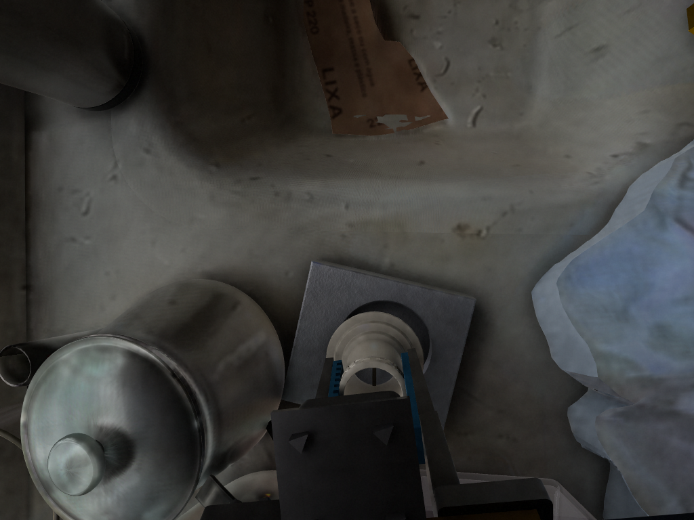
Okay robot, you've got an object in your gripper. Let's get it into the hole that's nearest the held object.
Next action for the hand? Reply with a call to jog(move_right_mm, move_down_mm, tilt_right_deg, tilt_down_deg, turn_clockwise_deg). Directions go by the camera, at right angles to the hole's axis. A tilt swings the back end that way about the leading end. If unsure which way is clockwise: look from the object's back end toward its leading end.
jog(4.8, -0.6, 0, 1, 0)
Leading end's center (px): [374, 359]
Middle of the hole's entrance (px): [383, 347]
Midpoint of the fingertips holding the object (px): [372, 370]
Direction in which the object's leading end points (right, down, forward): [0.08, -0.04, 1.00]
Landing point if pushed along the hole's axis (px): [375, 348]
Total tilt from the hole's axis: 1°
